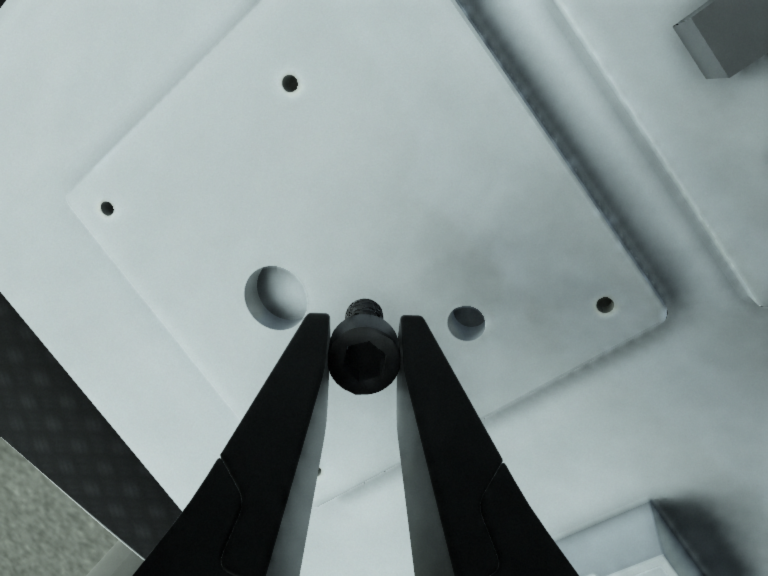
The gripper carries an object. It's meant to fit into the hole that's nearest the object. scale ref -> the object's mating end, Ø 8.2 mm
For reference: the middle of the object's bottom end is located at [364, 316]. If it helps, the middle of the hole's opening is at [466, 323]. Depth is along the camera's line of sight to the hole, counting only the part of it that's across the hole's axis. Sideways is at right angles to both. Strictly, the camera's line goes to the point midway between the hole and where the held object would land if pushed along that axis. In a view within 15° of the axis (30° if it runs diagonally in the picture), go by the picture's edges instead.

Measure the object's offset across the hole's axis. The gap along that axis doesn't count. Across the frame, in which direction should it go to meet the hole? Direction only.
right
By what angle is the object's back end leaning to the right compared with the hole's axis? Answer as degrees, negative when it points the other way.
12.1
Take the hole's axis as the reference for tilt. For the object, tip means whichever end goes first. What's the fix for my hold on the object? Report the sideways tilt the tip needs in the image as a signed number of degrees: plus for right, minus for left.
12.1°
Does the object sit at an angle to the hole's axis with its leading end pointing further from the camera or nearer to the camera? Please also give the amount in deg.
further, 10.5°
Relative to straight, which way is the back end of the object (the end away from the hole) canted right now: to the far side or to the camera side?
Camera side
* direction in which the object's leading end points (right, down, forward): [-0.03, -0.24, 0.97]
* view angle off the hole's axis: 21.9°
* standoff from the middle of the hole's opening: 17.1 mm
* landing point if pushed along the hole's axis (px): [382, 292]
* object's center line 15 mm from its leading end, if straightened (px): [343, 342]
